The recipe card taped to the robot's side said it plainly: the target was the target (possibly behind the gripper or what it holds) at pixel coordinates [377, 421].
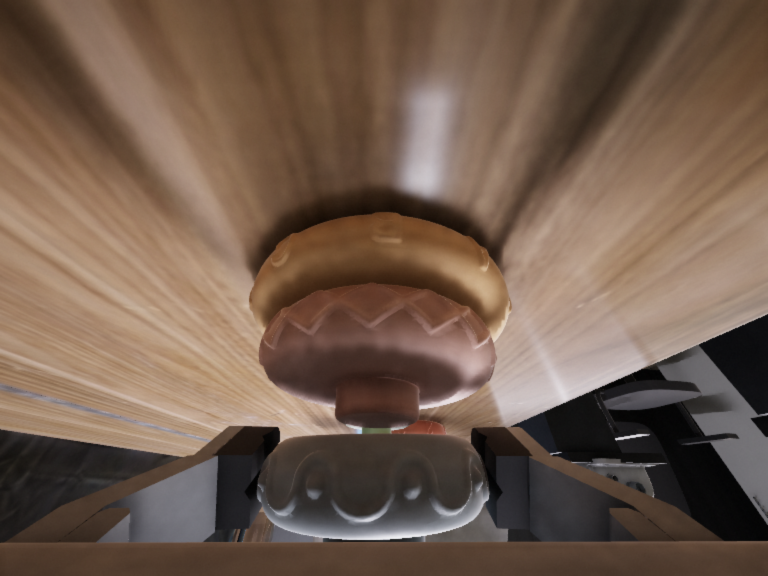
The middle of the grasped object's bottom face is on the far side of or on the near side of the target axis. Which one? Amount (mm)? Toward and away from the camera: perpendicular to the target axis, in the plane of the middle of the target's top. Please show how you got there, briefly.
Leading end at (375, 437), target at (377, 421)
Gap along the axis ≈ 3.7 mm
Pushed straight on, it lands at (375, 424)
Its miss has a component of 3.0 px to the far side
Scale that way ≈ 0.64 px/mm
Offset = 3.0 / 0.64 = 4.7 mm
Final answer: 4.7 mm to the far side

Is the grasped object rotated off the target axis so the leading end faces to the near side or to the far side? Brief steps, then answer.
If it were straight, the grasped object would be seen about 83° from end-on
It's seen about 88° from end-on
Its tail end leans 88 - 83 = 5° to the far side, so its leading end points to the near side
Final answer: near side

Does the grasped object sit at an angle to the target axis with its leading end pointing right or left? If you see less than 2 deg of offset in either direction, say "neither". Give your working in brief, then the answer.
Leading end at (375, 437)
20 mm back along its center line: (374, 526)
If it were straight, that would be at (372, 528)
The difference has a component of 1.8 px right
At about 3.84 px/mm, that's 1.8 / 3.84 = 0.5 mm
Its tail end leans asin(0.5 / 20) = 1° that way, so its leading end points left
Final answer: neither
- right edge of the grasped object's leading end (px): (463, 437)
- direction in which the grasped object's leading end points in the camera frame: [-0.01, -0.83, 0.55]
